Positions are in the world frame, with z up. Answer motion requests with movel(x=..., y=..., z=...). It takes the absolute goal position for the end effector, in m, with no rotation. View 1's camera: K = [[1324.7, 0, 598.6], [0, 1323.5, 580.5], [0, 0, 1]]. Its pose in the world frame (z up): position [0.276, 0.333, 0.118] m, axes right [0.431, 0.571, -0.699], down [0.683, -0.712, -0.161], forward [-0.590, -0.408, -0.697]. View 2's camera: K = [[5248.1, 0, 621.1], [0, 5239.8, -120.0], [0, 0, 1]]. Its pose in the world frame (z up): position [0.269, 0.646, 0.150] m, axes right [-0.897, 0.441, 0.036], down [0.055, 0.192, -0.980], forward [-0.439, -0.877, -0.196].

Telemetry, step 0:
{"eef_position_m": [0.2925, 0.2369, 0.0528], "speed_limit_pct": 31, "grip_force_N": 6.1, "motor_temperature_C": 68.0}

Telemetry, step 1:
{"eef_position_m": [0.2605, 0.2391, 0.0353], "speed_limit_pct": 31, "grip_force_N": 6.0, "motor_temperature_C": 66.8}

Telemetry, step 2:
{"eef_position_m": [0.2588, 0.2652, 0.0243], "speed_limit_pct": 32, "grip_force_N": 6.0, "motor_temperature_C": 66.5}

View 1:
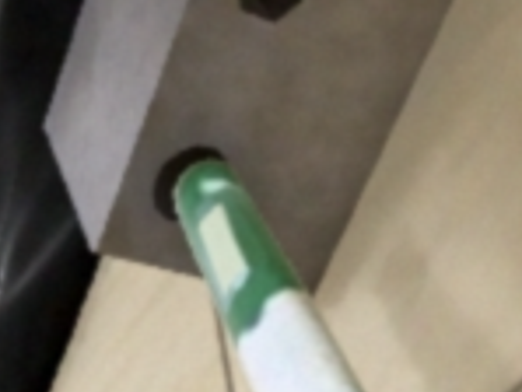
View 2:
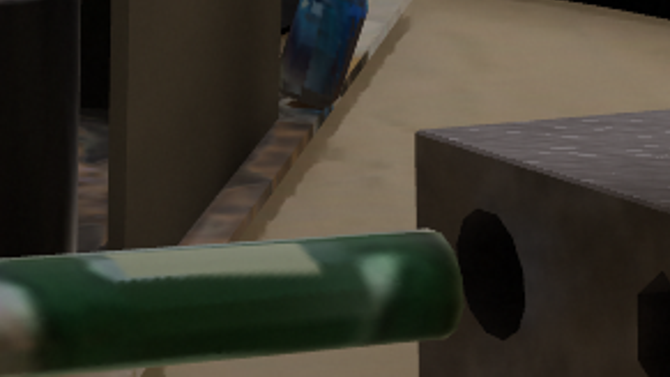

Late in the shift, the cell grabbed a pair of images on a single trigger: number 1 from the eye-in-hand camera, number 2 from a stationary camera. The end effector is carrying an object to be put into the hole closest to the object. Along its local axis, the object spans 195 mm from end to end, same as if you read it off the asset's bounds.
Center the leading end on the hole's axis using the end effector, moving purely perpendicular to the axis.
movel(x=0.2588, y=0.2630, z=0.0240)
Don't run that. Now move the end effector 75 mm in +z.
movel(x=0.2588, y=0.2652, z=0.0993)
